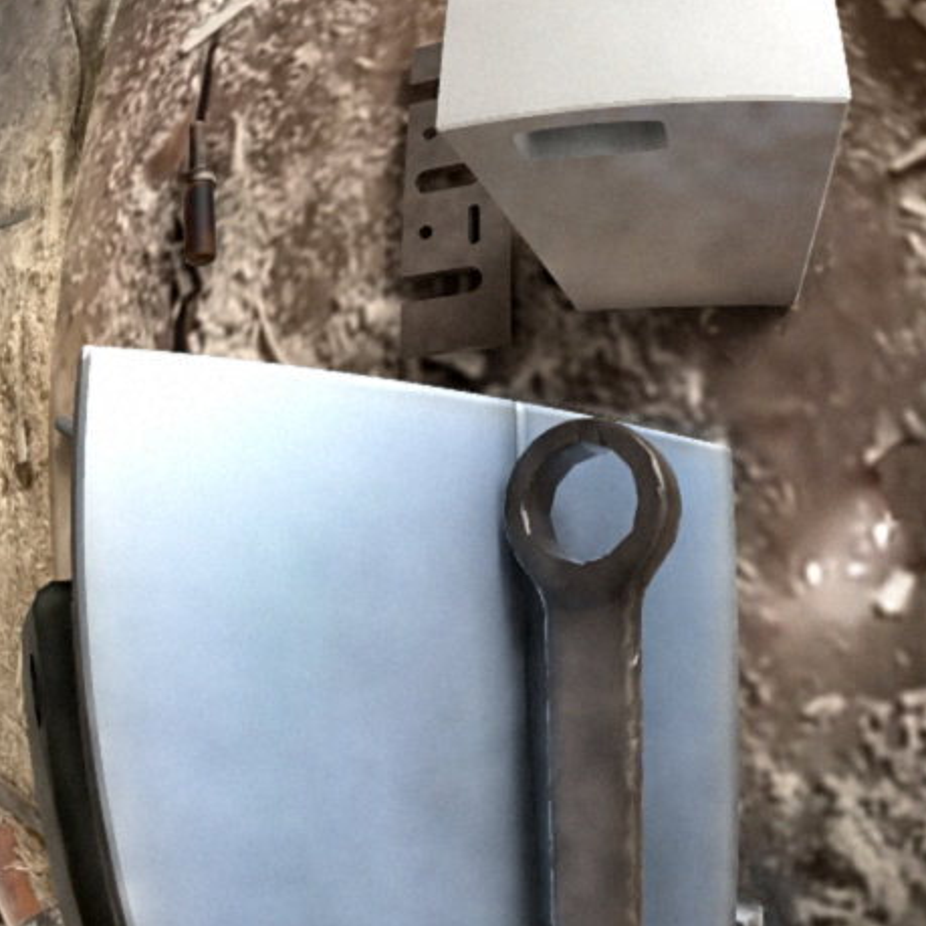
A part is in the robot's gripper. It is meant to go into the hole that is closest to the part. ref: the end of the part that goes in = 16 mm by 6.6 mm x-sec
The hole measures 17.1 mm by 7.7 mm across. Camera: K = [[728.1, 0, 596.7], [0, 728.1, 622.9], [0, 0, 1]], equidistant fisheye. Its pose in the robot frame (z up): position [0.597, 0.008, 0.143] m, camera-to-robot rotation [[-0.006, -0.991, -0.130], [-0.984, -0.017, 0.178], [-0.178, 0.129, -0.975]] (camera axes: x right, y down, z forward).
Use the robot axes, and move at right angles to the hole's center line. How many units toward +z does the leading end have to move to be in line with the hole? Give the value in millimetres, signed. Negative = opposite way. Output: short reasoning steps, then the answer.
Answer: Move to the right ≈ 0.0 mm, along [0.00, -0.98, -0.18]
Move further from the camera ≈ 8.2 mm, along [0.00, 0.18, -0.98]
z: 0.0 × -0.18 + 8.2 × -0.98 = -8.0 mm
So: -8.0
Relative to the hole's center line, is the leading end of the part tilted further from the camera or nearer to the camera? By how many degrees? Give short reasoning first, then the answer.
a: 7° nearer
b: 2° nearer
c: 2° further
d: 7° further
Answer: If it were straight, the part would be seen about 82° from end-on
It's seen about 75° from end-on
Its back end leans 82 - 75 = 7° nearer to the camera, so its leading end points further from the camera
So: d
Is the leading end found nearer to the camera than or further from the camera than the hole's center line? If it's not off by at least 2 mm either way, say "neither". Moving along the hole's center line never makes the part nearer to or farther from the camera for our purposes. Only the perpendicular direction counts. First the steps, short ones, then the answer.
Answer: Leading end at [592, 422], hole at [591, 140]
Gap along the axis ≈ 34.9 mm
Pushed straight in, it lands at [590, 103]
Its miss has a component of 37.3 px nearer to the camera
Scale that way ≈ 4.54 px/mm
Offset = 37.3 / 4.54 = 8.2 mm
So: nearer
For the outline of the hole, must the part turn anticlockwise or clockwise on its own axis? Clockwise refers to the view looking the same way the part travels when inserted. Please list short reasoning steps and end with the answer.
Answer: Across its leading end, its midline runs from [547, 427] to [639, 418]
Matched to the hole, that would run from [543, 425] to [641, 421]
So it's rolled about 11° anticlockwise
So: clockwise
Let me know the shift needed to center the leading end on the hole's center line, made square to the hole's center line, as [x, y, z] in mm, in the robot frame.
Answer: [0.0, 1.5, -8.1]
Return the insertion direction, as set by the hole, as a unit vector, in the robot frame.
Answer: [1.00, 0.00, 0.00]
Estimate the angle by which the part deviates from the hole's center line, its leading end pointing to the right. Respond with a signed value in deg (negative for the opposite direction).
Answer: 1
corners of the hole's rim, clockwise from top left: [508, 133], [663, 118], [669, 150], [527, 163]
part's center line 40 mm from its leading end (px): [589, 849]
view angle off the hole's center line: 59°
